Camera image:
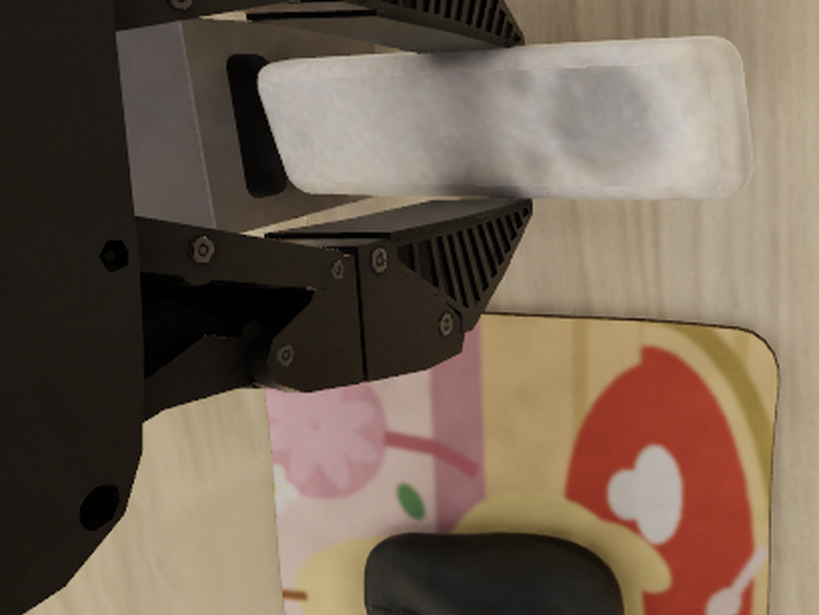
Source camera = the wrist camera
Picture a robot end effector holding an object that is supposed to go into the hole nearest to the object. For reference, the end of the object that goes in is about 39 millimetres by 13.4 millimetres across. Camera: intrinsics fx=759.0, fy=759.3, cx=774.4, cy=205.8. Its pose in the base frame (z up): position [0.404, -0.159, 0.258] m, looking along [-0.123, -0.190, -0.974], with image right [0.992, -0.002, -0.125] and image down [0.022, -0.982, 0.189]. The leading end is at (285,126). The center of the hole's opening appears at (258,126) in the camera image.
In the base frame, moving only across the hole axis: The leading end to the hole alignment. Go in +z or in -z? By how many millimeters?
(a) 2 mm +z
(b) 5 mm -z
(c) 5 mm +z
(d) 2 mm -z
c
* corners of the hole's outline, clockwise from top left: (224,53), (268,54), (289,191), (248,200)
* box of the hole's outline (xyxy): [224, 53, 289, 200]
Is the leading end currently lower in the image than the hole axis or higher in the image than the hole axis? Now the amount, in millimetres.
0 mm
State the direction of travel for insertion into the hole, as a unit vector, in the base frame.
[-1.00, -0.03, 0.00]
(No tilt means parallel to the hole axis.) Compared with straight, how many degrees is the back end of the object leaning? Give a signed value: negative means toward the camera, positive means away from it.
-12°
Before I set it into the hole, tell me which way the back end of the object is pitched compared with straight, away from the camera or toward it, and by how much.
Toward the camera by 12°
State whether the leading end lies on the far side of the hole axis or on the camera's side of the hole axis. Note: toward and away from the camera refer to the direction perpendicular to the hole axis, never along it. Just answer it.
far side
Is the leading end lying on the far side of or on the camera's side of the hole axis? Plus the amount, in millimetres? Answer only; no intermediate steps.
far side, 5 mm
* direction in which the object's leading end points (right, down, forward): [-0.95, -0.02, 0.32]
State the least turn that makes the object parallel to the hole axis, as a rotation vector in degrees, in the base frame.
[0, 12, -1]
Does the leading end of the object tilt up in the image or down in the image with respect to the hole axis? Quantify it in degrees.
0 deg
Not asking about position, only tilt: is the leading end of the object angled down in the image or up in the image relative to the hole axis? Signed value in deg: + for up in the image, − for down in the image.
0
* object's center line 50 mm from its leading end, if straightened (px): (443,123)
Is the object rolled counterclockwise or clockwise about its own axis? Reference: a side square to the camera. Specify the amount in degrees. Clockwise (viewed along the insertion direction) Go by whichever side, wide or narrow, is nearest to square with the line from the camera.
counterclockwise, 14 deg
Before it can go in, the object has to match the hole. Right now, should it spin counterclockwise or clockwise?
clockwise
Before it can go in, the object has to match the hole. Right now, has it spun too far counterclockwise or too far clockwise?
counterclockwise
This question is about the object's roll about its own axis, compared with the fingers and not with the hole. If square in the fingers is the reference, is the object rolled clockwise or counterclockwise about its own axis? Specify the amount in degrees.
counterclockwise, 15 deg
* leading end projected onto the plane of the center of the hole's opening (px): (272,127)
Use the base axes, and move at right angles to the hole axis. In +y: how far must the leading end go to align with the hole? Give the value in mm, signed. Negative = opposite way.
+1
